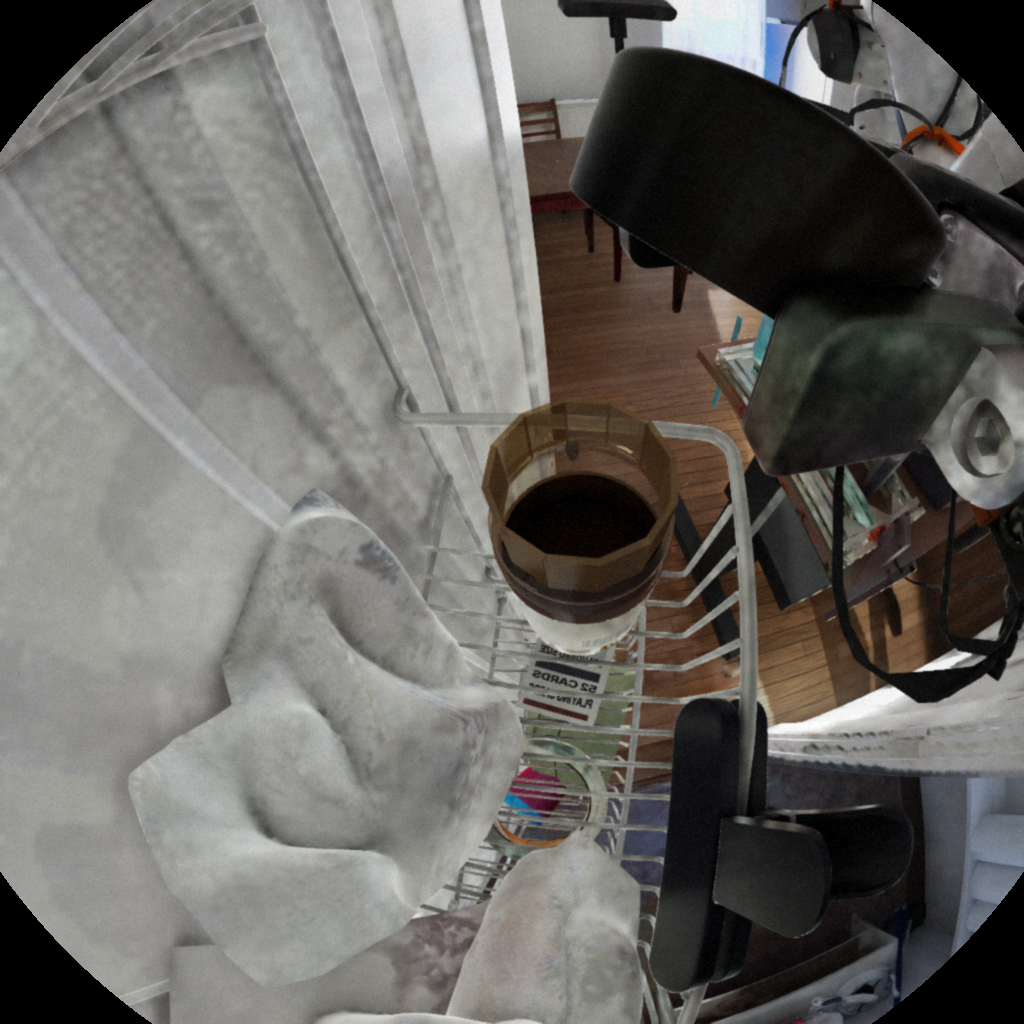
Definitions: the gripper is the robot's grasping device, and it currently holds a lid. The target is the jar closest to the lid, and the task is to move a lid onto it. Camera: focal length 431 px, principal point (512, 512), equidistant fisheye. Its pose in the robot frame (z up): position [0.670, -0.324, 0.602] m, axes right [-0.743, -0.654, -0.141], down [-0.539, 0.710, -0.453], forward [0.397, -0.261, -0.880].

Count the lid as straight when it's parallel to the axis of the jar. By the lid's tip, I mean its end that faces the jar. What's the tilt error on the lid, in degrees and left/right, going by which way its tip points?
18.6° left

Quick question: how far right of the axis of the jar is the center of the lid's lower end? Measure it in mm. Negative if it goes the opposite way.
18.7

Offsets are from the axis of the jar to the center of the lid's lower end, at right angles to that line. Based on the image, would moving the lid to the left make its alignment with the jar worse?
No

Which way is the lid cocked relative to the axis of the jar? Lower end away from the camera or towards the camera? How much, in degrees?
Towards, 12.8 degrees

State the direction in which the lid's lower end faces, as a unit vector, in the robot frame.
[0.20, 0.32, -0.92]

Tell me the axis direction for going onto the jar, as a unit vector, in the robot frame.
[0.00, 0.00, -1.00]

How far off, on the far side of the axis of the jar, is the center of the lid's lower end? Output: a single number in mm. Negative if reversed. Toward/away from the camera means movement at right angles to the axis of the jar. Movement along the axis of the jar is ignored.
12.0

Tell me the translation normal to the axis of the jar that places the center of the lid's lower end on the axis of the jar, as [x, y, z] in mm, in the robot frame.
[11.9, 18.7, 0.0]

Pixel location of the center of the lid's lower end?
(729, 249)

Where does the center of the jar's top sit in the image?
(581, 471)

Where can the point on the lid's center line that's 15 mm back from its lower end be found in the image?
(778, 156)

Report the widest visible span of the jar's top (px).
197 px

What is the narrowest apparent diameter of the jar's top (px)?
168 px

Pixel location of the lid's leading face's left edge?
(571, 179)

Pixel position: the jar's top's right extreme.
(680, 490)

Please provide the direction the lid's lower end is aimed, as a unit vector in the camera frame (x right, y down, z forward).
[-0.23, 0.54, 0.81]

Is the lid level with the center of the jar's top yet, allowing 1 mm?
No

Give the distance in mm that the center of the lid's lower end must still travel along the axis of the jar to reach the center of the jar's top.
43.0 mm

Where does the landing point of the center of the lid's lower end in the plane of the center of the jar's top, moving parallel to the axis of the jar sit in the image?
(682, 439)

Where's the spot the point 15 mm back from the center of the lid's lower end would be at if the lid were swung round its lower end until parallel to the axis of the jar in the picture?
(746, 145)

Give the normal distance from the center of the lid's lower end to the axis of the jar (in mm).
22.2 mm
